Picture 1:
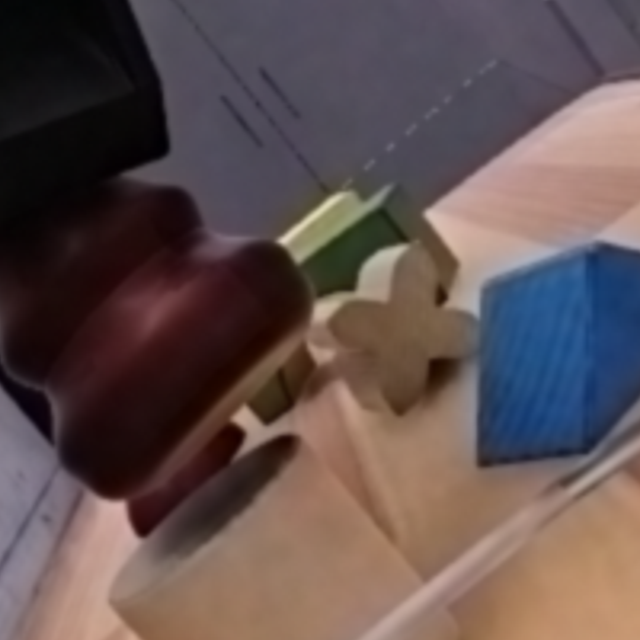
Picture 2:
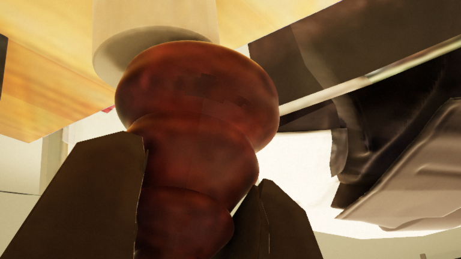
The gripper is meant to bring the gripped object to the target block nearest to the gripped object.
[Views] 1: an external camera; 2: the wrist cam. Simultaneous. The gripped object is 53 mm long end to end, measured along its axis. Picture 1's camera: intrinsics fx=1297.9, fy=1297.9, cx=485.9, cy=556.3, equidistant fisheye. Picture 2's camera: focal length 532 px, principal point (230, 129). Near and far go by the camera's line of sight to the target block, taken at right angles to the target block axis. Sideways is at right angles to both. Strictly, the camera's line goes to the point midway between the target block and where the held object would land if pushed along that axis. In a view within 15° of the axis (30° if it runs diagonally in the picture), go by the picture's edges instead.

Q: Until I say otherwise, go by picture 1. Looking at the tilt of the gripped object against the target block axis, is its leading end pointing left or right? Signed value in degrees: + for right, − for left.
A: 5

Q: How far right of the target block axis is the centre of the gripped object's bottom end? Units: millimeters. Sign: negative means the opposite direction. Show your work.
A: Leading end at (226, 410), target block at (199, 513)
Gap along the axis ≈ 7.3 mm
Pushed straight on, it lands at (269, 461)
Its miss has a component of 87.1 px right
Scale that way ≈ 9.13 px/mm
Offset = 87.1 / 9.13 = 9.5 mm
Answer: 9.5

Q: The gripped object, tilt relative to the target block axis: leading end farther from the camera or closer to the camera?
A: closer

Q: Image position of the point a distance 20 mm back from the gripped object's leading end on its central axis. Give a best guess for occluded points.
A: (97, 282)

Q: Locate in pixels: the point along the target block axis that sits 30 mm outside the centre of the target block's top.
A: (23, 306)

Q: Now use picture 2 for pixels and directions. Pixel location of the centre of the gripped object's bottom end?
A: (202, 82)

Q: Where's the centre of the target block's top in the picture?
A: (158, 66)

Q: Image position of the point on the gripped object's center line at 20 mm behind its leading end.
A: (187, 166)

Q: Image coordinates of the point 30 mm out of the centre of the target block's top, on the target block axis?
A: (164, 194)

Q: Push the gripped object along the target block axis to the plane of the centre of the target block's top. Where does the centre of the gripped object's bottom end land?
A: (200, 53)

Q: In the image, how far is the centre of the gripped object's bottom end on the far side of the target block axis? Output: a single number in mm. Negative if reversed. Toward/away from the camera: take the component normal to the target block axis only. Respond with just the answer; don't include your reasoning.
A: -4.2

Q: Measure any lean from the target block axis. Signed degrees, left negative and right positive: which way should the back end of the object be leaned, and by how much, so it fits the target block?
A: +13°

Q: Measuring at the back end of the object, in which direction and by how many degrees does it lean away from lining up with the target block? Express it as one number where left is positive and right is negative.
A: +13°

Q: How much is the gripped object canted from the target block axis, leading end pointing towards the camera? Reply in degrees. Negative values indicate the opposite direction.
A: -6

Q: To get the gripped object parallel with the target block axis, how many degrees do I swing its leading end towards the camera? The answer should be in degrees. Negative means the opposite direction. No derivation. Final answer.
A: 6
